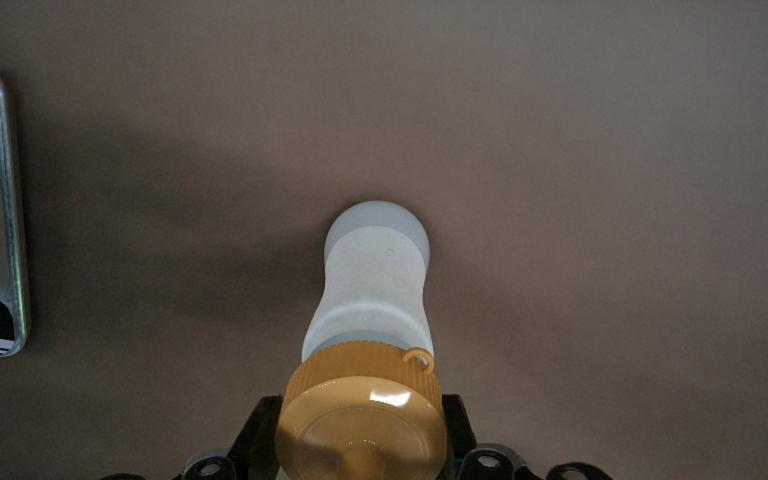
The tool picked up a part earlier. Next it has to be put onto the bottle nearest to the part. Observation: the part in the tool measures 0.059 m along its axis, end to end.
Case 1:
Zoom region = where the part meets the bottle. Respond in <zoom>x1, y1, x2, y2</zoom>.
<zoom>280, 200, 560, 480</zoom>
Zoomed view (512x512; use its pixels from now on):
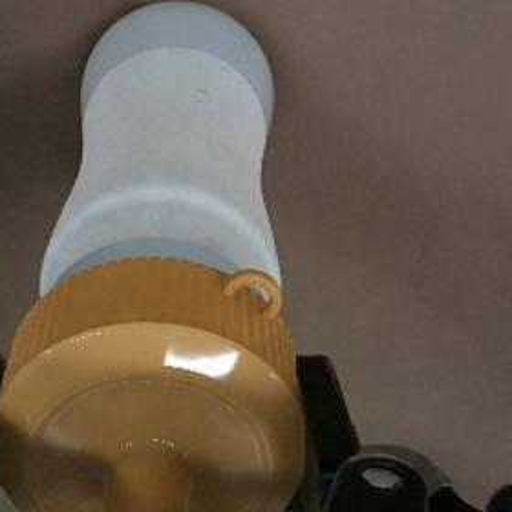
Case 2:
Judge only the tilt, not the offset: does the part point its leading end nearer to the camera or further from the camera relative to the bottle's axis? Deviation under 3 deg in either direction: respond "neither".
nearer
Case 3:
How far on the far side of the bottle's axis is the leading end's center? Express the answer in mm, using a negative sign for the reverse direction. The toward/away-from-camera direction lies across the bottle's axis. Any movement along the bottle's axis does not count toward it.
-0.1
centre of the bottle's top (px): [159, 304]
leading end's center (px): [153, 376]
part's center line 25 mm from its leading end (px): [147, 490]
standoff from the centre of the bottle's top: 23.3 mm
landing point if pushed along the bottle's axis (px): [160, 303]
